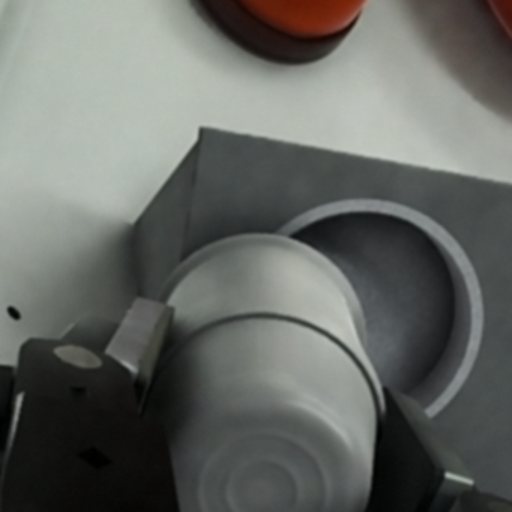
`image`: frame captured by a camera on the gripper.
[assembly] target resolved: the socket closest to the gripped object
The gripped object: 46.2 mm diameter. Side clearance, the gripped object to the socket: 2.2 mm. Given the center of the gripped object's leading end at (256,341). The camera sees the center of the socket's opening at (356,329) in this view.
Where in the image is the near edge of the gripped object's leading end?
(222,238)
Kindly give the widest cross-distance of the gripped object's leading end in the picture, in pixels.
214 px
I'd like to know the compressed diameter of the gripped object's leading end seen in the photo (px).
206 px
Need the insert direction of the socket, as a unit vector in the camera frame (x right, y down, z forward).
[0.00, -0.35, 0.94]
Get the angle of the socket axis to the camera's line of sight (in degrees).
16.7°
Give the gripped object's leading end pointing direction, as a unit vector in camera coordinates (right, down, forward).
[0.00, -0.36, 0.93]
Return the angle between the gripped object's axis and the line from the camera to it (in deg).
15.7°
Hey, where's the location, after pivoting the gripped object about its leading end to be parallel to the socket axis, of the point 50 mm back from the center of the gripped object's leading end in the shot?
(261,428)
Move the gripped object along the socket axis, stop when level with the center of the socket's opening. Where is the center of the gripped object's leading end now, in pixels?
(256,335)
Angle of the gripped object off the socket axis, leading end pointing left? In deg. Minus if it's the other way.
-0.5
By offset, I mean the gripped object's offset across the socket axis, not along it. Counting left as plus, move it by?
-21.4 mm
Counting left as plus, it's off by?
21.4 mm
